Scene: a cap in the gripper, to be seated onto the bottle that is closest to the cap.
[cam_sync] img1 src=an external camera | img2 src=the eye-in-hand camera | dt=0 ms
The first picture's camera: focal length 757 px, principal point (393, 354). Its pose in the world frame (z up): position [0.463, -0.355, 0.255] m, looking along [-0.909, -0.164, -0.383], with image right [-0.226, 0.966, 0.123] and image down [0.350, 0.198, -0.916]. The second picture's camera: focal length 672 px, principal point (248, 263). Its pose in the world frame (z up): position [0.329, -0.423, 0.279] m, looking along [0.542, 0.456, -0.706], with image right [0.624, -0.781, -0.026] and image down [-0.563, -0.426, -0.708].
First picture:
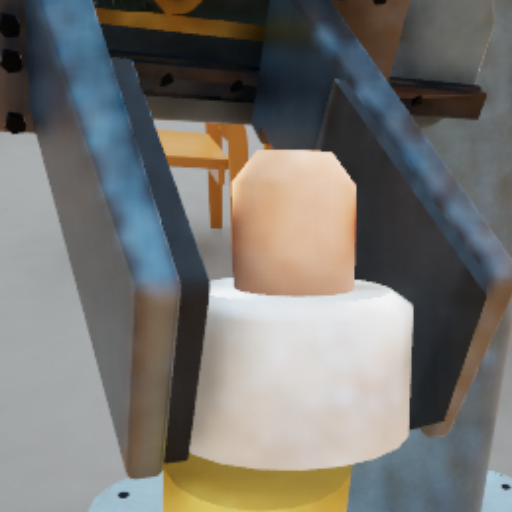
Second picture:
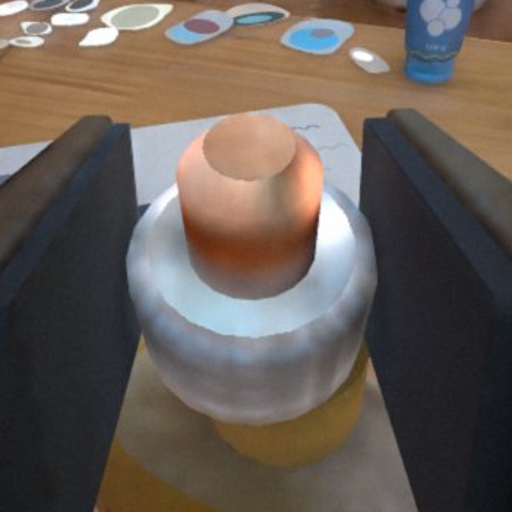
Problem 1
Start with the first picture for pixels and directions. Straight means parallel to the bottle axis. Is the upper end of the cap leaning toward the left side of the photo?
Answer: Yes
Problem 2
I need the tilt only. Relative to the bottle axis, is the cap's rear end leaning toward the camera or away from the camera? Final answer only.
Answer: away
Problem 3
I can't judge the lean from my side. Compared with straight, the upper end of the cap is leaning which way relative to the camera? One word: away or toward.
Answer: away
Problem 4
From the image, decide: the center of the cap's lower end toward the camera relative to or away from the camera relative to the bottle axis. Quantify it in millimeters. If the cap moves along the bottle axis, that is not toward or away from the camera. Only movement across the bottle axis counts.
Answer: 1.6 mm away
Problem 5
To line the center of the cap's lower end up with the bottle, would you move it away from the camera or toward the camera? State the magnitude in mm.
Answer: 1.6 mm toward
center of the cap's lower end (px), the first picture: (294, 427)
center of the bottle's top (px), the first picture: (259, 456)
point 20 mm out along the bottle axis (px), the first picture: (268, 317)
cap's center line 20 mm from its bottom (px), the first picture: (294, 280)
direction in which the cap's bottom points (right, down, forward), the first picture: [-0.03, 0.97, 0.22]
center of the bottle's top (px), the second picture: (285, 337)
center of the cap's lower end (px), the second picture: (253, 321)
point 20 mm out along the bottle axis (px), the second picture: (287, 238)
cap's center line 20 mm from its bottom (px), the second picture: (251, 240)
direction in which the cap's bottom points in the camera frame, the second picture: [0.02, 0.56, 0.83]
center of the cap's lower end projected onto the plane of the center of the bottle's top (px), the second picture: (254, 338)
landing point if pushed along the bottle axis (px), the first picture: (292, 452)
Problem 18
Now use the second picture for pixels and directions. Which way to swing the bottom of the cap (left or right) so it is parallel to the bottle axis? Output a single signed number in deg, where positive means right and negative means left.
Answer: 1
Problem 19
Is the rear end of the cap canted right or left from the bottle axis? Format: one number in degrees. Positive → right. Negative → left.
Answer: 1
